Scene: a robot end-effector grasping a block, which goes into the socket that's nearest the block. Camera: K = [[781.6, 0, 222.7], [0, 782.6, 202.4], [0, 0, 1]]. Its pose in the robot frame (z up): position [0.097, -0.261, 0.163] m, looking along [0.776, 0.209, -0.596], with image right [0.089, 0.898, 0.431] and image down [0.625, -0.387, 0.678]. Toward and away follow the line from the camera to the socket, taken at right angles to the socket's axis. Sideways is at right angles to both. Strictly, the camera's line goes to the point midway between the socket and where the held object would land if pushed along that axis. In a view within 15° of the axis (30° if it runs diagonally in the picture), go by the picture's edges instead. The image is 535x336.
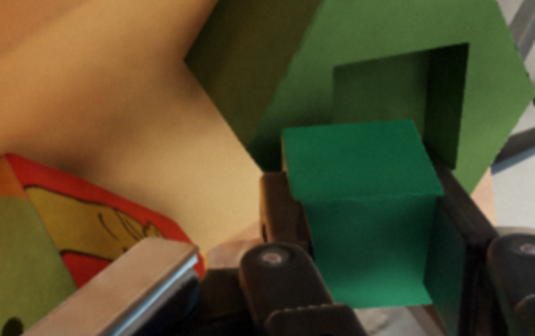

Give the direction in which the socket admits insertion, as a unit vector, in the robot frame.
[0.30, 0.11, -0.95]

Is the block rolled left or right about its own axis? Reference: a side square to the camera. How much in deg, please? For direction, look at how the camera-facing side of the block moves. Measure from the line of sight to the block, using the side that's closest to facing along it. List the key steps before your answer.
Across its leading end, its midline runs from (282, 181) to (408, 173)
Square to the camera, that would run from (284, 193) to (407, 161)
So it's rolled about 13° right
So: Right, 13°

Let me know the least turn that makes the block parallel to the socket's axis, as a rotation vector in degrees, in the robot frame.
[-15, -1, -5]

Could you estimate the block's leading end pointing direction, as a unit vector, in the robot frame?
[0.27, 0.38, -0.88]

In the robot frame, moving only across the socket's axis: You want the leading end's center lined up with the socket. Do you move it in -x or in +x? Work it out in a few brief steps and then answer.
Move right ≈ 18.0 mm, along [-0.51, 0.86, -0.06]
Move away from the camera ≈ 6.1 mm, along [0.80, 0.50, 0.32]
x: 18.0 × -0.51 + 6.1 × 0.8 = -4.3 mm
So: -x

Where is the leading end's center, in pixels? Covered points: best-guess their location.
(345, 177)

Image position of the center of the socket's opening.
(398, 121)

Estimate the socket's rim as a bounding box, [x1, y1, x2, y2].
[331, 41, 469, 196]

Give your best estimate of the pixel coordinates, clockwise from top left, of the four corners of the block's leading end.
(280, 127), (412, 117), (404, 223), (284, 231)

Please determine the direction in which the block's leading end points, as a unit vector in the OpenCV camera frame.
[-0.02, -0.58, 0.82]

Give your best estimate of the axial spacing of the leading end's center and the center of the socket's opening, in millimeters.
9.0 mm

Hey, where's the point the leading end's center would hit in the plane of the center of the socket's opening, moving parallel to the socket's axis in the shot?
(330, 160)

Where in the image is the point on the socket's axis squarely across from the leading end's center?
(416, 137)

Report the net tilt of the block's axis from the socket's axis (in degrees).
16°
